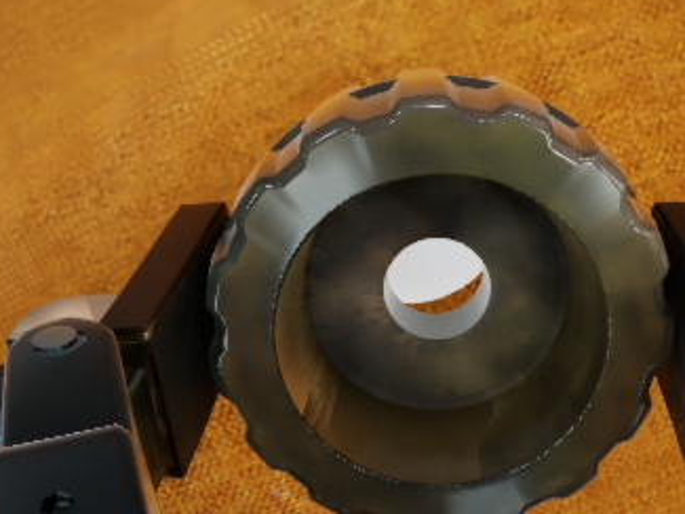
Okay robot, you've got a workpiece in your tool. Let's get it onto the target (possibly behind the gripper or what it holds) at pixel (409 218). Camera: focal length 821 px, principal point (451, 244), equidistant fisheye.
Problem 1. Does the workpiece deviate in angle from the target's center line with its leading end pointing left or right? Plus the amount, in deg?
Right, 1°
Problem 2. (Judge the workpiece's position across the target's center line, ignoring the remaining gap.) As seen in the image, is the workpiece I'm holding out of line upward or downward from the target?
downward
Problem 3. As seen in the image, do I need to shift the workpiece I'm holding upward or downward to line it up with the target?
upward
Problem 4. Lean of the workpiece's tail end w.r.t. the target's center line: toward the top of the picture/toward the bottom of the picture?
Down
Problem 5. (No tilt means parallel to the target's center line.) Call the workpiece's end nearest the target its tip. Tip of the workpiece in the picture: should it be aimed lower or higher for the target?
lower
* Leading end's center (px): (434, 265)
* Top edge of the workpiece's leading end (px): (434, 67)
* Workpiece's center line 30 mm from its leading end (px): (441, 336)
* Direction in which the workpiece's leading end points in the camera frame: [-0.05, -0.26, 0.96]
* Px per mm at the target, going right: 6.4
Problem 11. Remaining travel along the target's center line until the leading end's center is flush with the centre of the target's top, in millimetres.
Unclear from nearly end-on: probably 0 to 13 mm. A look from the side would settle it.
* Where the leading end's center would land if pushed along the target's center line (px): (433, 262)
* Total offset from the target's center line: 8 mm
